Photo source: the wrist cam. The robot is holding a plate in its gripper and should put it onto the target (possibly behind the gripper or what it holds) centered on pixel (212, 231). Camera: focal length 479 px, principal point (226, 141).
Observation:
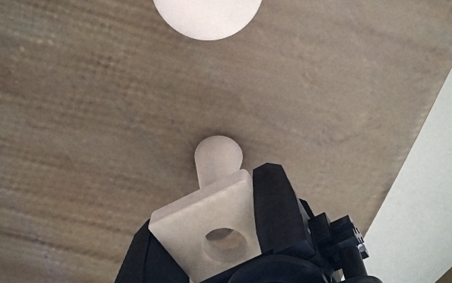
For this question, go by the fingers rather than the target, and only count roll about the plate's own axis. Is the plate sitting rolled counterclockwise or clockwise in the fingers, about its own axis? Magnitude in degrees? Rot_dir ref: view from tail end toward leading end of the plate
1° clockwise
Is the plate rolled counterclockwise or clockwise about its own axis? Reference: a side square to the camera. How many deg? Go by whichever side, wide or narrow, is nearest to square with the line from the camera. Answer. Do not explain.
34° counterclockwise
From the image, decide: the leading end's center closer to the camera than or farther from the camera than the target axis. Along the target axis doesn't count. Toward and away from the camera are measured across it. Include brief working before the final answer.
Leading end at (226, 230), target at (212, 231)
Gap along the axis ≈ 0.9 mm
Pushed straight on, it lands at (227, 228)
Its miss has a component of 3.5 px closer to the camera
Scale that way ≈ 1.95 px/mm
Offset = 3.5 / 1.95 = 1.8 mm
Answer: closer
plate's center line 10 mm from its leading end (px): (225, 246)
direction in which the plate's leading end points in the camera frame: [0.04, -0.47, 0.88]
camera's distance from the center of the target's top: 19.9 cm
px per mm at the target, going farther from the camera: 1.9
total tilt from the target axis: 1°
